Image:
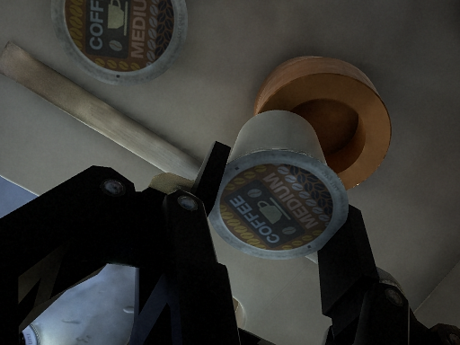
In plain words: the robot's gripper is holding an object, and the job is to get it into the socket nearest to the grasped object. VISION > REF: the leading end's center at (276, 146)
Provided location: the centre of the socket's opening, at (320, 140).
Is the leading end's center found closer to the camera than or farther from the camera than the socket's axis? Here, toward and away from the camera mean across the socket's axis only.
Closer
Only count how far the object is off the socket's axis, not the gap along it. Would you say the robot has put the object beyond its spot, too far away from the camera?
No
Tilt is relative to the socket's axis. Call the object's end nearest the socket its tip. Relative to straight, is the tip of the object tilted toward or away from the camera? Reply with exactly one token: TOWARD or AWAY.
TOWARD
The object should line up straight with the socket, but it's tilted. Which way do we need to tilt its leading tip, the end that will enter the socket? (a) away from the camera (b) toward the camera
a
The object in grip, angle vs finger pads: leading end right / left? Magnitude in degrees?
3 deg left
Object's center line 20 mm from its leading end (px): (276, 171)
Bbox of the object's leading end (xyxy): [236, 109, 318, 179]
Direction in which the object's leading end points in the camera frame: [0.11, -0.57, 0.82]
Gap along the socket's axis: 1.03 cm
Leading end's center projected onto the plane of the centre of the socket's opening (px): (277, 136)
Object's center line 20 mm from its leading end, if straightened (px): (275, 168)
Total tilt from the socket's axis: 4 deg
